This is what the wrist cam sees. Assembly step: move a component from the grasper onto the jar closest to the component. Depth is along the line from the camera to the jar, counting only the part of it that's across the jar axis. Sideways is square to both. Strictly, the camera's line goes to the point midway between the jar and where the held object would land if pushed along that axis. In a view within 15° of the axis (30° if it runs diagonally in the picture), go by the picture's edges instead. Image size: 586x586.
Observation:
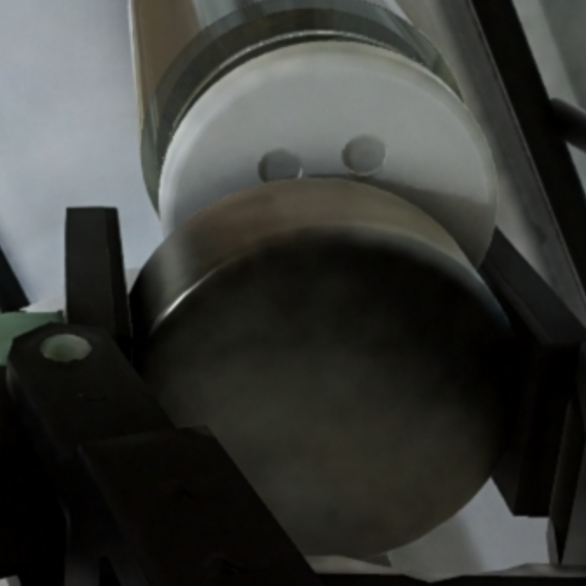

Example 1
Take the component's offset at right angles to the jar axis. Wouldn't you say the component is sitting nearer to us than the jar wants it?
No
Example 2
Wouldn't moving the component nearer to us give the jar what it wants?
Yes
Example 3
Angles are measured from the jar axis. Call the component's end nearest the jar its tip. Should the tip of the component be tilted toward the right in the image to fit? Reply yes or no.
yes
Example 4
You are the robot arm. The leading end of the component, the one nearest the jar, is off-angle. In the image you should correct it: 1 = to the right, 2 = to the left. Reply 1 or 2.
1
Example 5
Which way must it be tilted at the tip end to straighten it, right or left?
right
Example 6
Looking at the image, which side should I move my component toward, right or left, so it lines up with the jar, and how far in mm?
Right, 8.1 mm
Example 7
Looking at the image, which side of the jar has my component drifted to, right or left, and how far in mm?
Left, 8.1 mm
